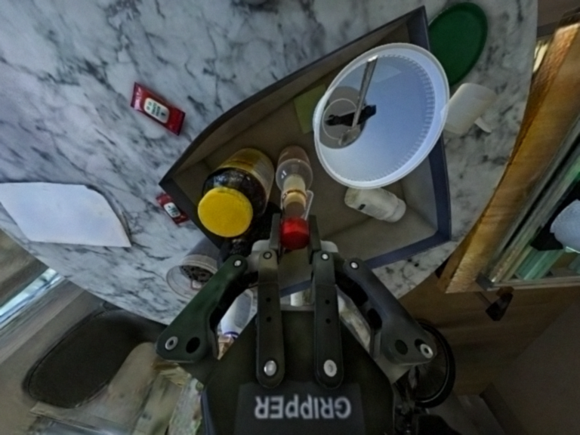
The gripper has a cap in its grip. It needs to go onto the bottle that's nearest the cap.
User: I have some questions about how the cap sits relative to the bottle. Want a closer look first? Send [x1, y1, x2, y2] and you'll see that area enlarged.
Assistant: [250, 170, 350, 270]
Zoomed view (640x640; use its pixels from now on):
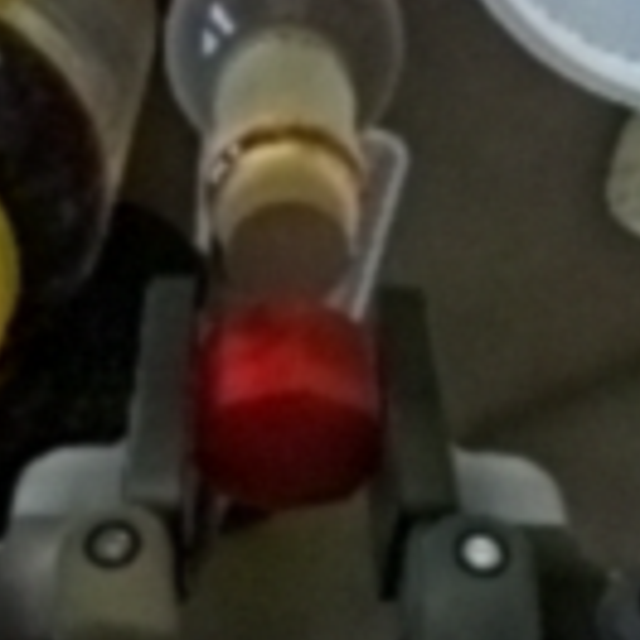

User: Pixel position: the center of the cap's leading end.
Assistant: x=286, y=366

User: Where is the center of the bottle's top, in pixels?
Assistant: x=287, y=256

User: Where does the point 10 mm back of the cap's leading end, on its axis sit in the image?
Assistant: x=287, y=426

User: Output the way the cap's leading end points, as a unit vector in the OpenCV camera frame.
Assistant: [0.01, -0.71, 0.70]

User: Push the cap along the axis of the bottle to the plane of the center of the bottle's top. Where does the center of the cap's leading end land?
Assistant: x=284, y=284

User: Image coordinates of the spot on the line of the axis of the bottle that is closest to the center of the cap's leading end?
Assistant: x=290, y=336

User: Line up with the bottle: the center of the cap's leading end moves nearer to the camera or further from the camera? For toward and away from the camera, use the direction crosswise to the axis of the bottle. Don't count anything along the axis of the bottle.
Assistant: Nearer

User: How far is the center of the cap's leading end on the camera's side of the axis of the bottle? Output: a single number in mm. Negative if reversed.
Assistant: -5

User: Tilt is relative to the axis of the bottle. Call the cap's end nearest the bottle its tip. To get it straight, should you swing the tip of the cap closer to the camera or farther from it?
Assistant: farther

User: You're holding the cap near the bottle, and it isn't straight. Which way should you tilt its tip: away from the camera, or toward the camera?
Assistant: away

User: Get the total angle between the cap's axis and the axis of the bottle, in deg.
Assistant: 13
